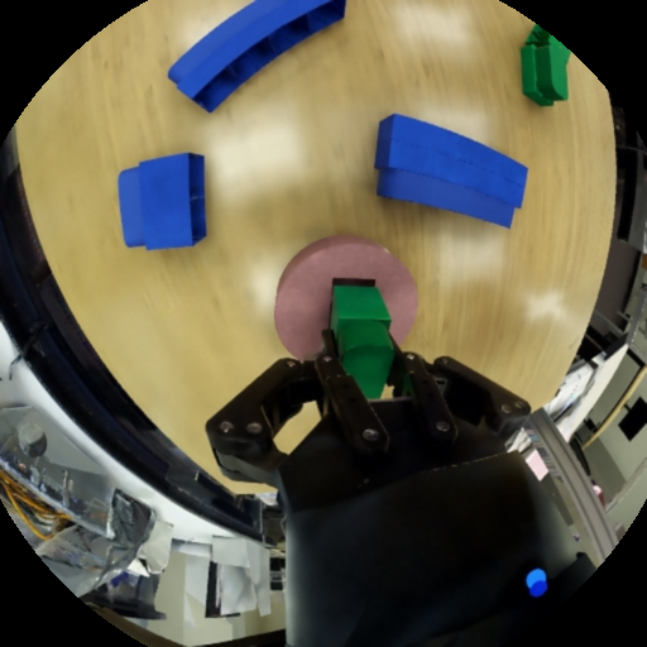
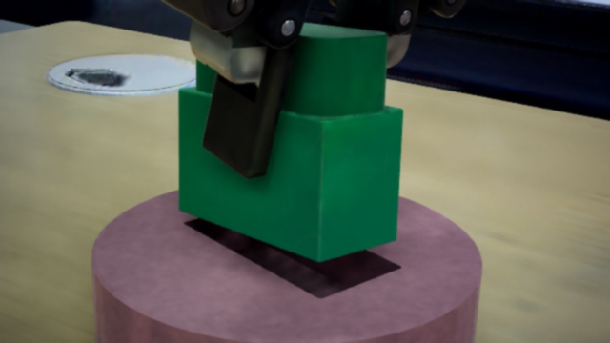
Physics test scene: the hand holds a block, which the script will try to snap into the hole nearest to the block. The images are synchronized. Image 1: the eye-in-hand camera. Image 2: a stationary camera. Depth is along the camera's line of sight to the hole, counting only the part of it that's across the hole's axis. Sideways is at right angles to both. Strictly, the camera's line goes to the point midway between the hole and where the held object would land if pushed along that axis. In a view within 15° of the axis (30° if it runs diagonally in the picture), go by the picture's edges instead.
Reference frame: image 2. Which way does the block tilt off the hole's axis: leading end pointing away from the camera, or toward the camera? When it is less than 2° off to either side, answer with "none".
toward

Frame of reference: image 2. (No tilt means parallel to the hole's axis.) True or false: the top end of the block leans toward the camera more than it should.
False

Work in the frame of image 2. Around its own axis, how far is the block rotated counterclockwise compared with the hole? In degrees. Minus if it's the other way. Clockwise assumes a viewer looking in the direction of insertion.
2

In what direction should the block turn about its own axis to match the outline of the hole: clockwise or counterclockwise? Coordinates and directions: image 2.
clockwise

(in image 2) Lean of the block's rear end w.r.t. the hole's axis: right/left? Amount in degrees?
0°
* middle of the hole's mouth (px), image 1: (349, 317)
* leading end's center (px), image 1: (351, 323)
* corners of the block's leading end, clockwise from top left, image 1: (333, 285), (378, 287), (365, 353), (328, 353)
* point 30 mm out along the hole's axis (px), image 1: (358, 340)
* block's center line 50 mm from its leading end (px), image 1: (361, 373)
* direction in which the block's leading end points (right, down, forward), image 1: [-0.03, -0.60, 0.80]
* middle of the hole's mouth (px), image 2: (288, 244)
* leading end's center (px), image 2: (283, 224)
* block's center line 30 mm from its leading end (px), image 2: (285, 124)
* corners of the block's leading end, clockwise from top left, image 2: (177, 210), (254, 194), (398, 240), (319, 263)
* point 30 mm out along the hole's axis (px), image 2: (291, 148)
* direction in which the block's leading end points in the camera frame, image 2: [-0.03, 0.97, 0.24]
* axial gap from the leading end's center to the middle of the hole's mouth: 5.8 mm
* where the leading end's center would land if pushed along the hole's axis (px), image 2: (282, 242)
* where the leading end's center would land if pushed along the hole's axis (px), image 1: (350, 319)
